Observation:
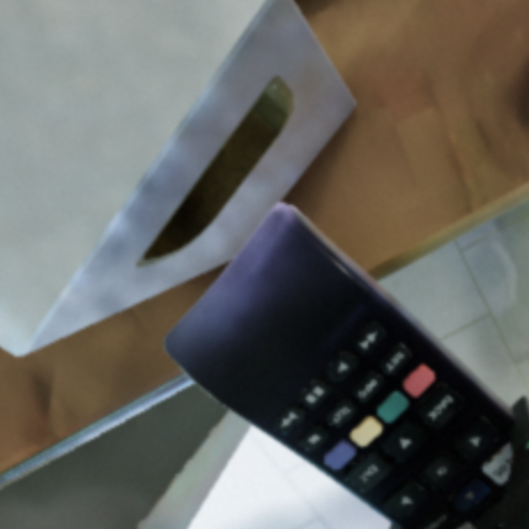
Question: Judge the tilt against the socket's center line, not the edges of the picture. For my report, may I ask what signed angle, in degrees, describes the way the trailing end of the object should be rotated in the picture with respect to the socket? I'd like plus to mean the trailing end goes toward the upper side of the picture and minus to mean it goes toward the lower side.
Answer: +2°

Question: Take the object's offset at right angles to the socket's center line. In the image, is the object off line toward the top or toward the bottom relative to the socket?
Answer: Toward the bottom

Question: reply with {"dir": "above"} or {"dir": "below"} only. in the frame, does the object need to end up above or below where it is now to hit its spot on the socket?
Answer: {"dir": "above"}
